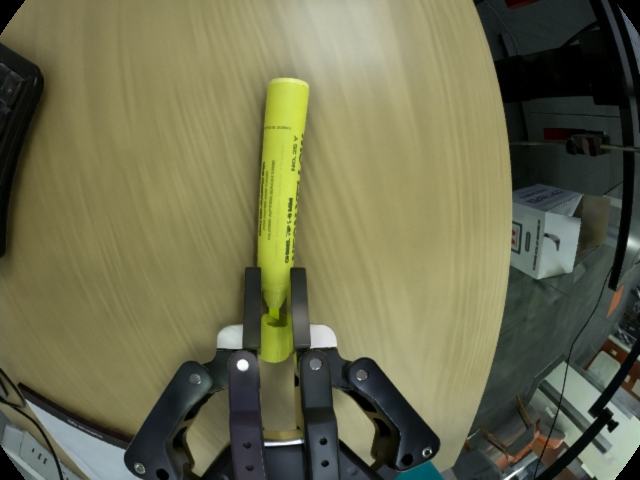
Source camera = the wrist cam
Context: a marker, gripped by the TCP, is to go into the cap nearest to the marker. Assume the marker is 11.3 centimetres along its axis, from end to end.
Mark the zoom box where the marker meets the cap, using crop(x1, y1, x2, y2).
crop(220, 250, 320, 350)
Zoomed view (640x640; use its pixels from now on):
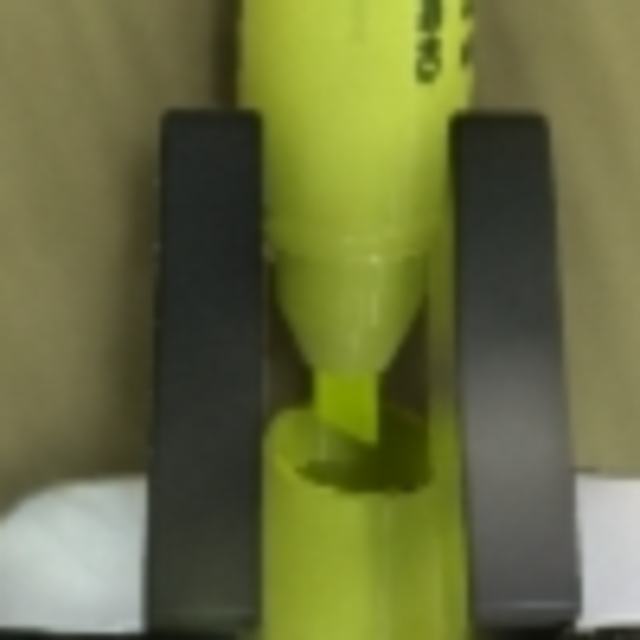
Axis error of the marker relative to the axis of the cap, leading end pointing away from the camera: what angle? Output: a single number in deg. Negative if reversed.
0
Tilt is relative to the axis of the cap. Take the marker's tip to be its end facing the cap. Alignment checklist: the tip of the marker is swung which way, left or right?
right
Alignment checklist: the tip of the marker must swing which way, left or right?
left
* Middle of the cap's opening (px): (355, 445)
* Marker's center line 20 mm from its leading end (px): (363, 216)
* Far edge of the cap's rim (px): (359, 402)
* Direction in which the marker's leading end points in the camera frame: [-0.09, 0.96, 0.27]
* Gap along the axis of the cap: 1 mm
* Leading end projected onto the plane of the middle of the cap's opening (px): (356, 446)
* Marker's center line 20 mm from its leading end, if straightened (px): (379, 218)
